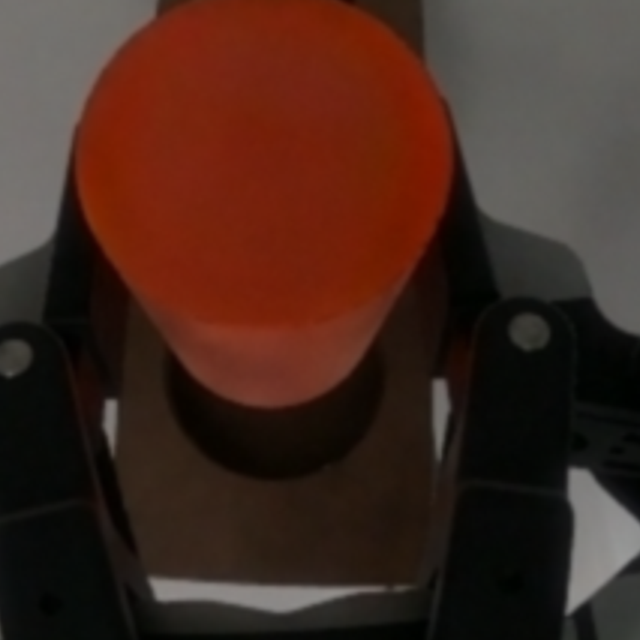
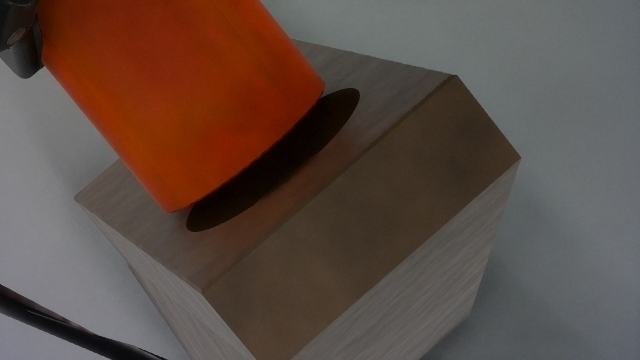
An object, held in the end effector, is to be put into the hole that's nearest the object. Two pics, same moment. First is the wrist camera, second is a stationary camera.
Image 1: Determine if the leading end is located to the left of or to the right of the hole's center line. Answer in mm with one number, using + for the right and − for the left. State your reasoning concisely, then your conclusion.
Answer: Leading end at (269, 301), hole at (274, 370)
Gap along the axis ≈ 2.6 mm
Pushed straight in, it lands at (270, 303)
Its miss has a component of 4.3 px to the left
Scale that way ≈ 4.72 px/mm
Offset = 4.3 / 4.72 = 0.9 mm
So: -0.9

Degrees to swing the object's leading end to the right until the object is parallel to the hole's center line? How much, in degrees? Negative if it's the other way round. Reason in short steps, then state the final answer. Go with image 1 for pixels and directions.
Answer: Leading end at (269, 301)
50 mm back along its center line: (266, 224)
If it were straight, that would be at (262, 241)
The difference has a component of 4.5 px to the right
At about 6.58 px/mm, that's 4.5 / 6.58 = 0.7 mm
Its tail end leans asin(0.7 / 50) = 1° that way, so its leading end points to the left
So: 1

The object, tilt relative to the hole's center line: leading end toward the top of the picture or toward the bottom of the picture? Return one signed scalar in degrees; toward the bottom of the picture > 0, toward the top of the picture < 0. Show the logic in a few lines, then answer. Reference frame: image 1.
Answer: Leading end at (269, 301)
50 mm back along its center line: (266, 224)
If it were straight, that would be at (262, 241)
The difference has a component of 17.5 px toward the top of the picture
At about 6.33 px/mm, that's 17.5 / 6.33 = 2.8 mm
Its tail end leans asin(2.8 / 50) = 3° that way, so its leading end points toward the bottom of the picture
So: 3

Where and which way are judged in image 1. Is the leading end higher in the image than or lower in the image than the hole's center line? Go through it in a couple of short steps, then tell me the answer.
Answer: Leading end at (269, 301), hole at (274, 370)
Gap along the axis ≈ 2.6 mm
Pushed straight in, it lands at (270, 303)
Its miss has a component of 66.8 px toward the top of the picture
Scale that way ≈ 4.62 px/mm
Offset = 66.8 / 4.62 = 14.5 mm
So: Higher

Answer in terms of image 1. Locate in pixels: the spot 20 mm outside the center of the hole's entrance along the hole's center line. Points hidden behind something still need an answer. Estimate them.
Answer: (272, 360)

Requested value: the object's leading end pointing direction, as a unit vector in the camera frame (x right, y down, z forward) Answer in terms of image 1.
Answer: [-0.01, 0.45, 0.89]

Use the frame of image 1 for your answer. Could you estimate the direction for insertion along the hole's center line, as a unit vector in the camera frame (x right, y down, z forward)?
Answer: [0.00, 0.40, 0.92]

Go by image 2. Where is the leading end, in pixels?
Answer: (245, 147)

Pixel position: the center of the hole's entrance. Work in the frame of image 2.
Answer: (272, 159)

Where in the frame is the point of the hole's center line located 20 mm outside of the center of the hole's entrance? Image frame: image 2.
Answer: (214, 87)

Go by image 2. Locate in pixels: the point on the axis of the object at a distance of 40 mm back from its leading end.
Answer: (130, 5)

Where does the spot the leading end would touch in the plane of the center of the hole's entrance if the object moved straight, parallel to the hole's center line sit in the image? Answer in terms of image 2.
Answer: (252, 156)

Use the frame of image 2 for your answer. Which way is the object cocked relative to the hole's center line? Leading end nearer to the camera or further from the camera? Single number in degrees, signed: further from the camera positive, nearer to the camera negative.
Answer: -3

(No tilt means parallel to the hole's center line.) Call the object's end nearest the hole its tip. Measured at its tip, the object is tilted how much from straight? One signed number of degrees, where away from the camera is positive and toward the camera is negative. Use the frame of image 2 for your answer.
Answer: -3°
